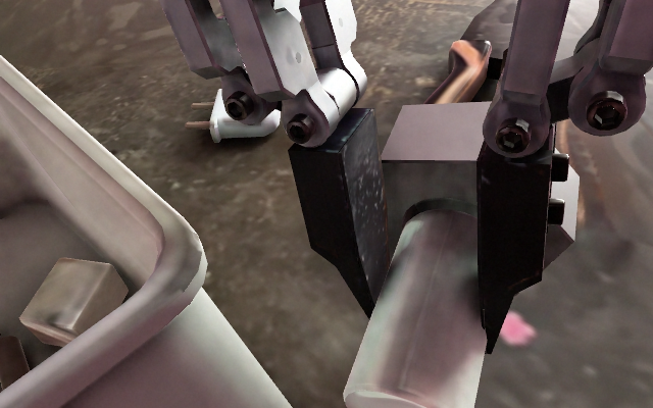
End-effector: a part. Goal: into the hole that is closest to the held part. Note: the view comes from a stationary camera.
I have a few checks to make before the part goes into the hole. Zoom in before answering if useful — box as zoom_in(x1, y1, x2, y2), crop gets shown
zoom_in(343, 98, 653, 408)
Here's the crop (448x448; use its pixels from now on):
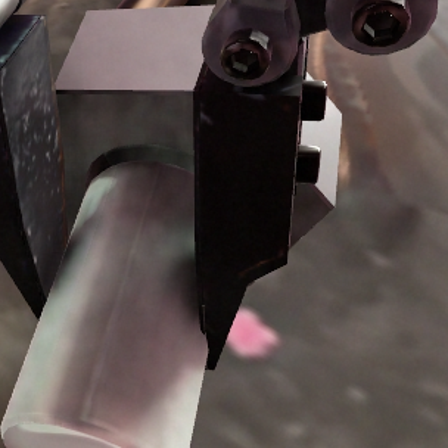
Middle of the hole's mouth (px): [157, 196]
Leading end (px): [158, 207]
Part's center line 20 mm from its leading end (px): [134, 293]
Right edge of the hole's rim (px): [233, 217]
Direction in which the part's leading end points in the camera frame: [0.36, -0.71, 0.61]
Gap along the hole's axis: 1.4 mm
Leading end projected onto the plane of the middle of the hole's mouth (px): [159, 202]
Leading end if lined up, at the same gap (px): [156, 202]
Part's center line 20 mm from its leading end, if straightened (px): [134, 294]
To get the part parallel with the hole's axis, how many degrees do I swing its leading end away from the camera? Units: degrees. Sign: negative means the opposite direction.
0
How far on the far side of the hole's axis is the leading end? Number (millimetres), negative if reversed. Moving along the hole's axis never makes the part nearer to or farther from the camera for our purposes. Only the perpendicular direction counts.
1.4
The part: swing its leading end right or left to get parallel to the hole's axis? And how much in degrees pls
0°
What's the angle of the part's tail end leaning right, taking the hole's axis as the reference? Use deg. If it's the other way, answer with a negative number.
0
